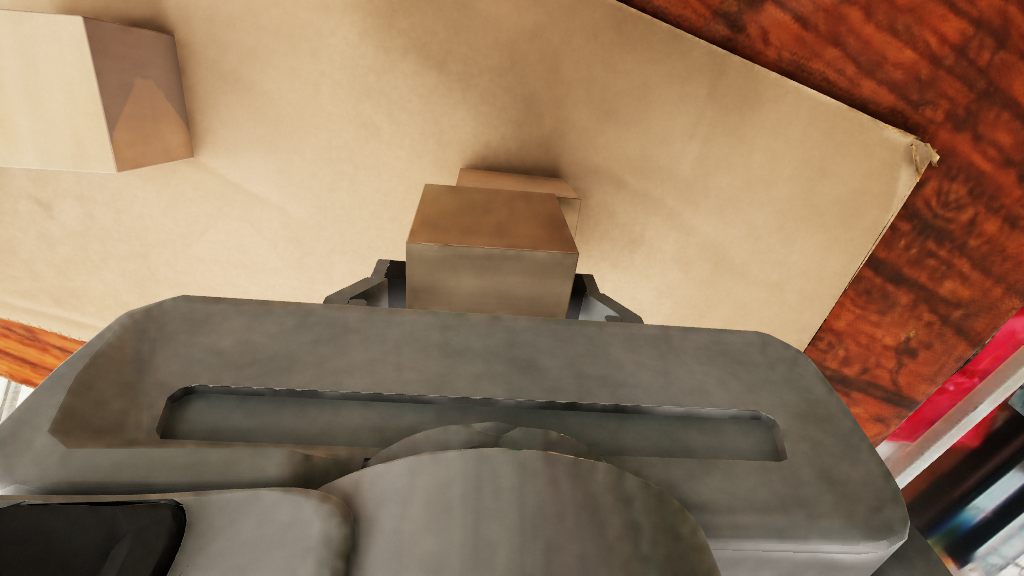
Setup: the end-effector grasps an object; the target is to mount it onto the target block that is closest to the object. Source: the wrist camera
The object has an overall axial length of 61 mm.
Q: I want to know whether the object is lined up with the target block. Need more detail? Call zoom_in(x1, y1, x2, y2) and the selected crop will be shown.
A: zoom_in(320, 70, 670, 420)
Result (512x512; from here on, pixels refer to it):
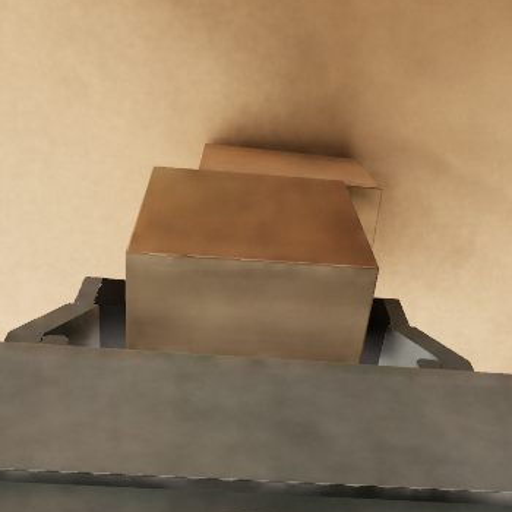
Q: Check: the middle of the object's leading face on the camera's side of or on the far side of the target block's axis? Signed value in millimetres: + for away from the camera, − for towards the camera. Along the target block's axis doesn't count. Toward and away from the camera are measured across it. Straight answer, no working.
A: -5.5
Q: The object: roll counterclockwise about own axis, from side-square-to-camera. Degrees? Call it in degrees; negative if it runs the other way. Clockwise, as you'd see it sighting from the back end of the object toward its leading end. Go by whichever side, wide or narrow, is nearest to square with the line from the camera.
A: -6
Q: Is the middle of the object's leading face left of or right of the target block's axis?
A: left
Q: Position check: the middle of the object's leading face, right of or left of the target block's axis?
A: left
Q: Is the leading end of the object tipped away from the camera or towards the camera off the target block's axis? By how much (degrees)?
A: towards, 9°
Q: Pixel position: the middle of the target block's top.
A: (281, 266)
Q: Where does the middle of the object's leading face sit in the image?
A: (241, 260)
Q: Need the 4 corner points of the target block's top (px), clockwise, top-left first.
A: (196, 168), (384, 187), (356, 352), (184, 339)
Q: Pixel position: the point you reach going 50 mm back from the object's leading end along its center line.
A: (244, 344)
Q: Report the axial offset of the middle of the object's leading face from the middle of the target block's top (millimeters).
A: 5.5 mm
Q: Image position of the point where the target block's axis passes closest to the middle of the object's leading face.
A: (282, 271)
